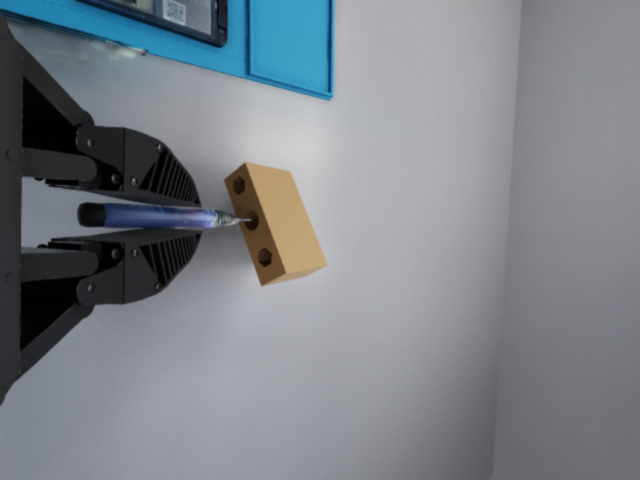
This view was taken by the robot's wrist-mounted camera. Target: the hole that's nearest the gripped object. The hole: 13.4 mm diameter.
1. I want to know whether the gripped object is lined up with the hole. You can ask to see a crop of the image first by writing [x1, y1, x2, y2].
[190, 160, 290, 260]
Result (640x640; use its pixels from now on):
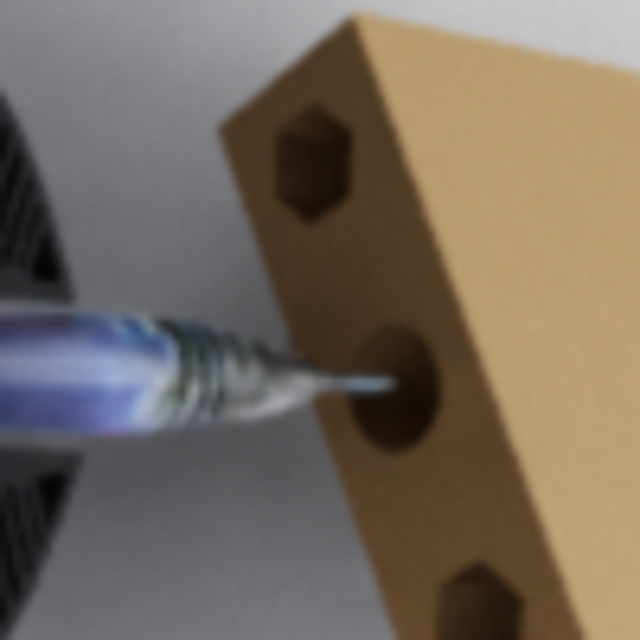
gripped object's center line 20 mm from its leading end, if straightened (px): (243, 380)

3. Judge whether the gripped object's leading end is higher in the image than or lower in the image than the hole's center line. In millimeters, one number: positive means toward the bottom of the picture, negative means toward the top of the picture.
-0.6
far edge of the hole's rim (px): (348, 387)
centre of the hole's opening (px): (393, 388)
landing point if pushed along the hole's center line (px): (406, 383)

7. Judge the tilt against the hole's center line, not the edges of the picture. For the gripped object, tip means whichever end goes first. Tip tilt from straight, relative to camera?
7° toward the camera.

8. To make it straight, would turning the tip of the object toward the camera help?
No
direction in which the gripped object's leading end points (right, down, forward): [0.65, -0.02, 0.76]
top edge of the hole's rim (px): (394, 324)

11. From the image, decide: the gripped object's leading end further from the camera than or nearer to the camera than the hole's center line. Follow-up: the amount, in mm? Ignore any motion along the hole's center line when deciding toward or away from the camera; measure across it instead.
1.9 mm nearer
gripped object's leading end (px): (393, 383)
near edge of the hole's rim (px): (440, 389)
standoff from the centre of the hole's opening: 1.9 mm
